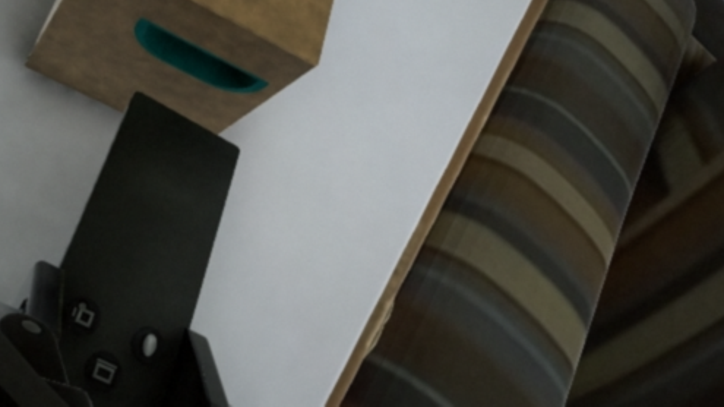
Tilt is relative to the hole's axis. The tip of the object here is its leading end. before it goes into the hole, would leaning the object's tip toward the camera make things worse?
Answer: no
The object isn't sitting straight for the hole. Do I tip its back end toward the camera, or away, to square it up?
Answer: Away
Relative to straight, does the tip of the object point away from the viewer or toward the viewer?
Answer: away
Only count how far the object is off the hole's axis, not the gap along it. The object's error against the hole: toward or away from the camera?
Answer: Away
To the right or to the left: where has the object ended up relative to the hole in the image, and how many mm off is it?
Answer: To the right, 2.1 mm
